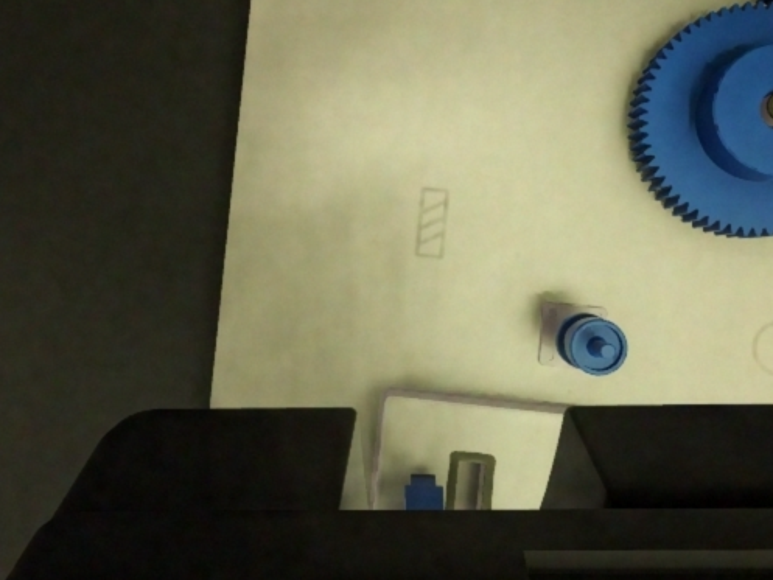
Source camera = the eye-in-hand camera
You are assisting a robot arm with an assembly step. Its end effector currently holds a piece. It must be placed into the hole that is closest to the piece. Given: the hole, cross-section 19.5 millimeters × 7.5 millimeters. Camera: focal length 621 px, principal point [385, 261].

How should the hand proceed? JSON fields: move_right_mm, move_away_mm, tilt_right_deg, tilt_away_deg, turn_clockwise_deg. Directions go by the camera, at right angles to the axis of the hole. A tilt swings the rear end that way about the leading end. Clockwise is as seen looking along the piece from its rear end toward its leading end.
{"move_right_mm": 12.7, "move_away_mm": -0.6, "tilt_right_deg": 0, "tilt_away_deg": -6, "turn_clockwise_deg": 5}
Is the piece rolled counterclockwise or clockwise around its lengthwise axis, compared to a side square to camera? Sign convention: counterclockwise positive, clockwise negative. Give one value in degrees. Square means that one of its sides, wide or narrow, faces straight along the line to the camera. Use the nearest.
-4
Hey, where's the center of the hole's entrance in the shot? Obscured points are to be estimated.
[468, 498]
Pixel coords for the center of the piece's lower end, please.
[422, 507]
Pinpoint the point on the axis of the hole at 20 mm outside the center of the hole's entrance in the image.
[476, 528]
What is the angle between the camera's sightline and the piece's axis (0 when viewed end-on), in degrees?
27 degrees
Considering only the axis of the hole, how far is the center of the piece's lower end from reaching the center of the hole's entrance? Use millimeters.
1 mm
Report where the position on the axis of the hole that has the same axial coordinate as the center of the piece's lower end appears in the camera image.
[469, 499]
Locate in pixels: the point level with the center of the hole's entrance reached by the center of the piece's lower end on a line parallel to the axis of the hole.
[422, 505]
